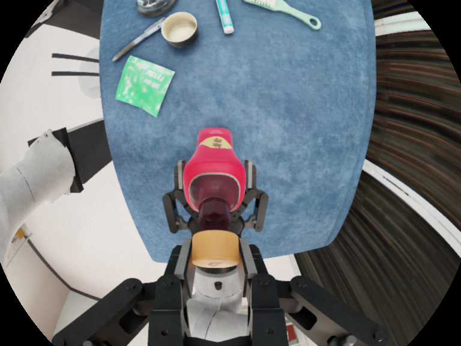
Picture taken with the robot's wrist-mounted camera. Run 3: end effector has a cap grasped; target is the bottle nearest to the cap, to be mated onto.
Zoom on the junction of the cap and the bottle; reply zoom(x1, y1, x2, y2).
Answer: zoom(140, 180, 250, 290)
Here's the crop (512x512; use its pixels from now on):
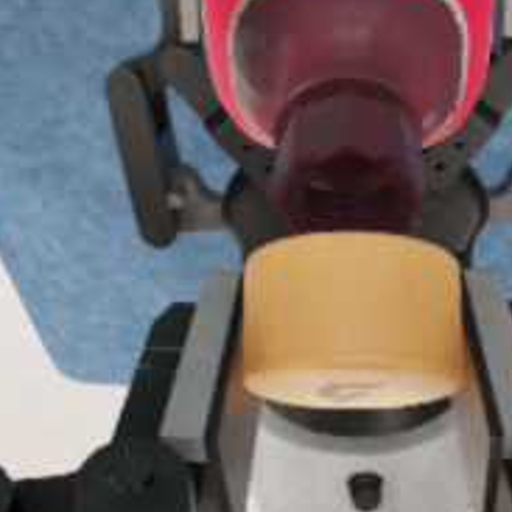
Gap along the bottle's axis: 16.9 mm
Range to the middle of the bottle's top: 12.9 cm
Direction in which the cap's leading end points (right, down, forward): [-0.04, -0.74, 0.67]
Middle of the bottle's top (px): (349, 204)
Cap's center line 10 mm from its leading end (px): (352, 337)
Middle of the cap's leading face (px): (352, 271)
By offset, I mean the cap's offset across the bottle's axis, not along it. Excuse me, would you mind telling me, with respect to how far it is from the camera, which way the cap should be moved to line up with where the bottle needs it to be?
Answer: Farther from the camera
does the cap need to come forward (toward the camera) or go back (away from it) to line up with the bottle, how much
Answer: back, 2.5 mm
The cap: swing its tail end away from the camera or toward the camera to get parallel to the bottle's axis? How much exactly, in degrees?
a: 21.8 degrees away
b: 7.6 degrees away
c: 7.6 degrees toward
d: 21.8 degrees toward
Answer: d
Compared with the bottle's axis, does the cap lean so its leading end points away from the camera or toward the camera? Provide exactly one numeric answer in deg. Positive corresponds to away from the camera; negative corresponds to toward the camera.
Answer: -21.8
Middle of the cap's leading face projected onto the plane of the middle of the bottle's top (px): (350, 193)
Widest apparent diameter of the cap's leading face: 213 px
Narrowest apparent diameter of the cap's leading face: 73 px
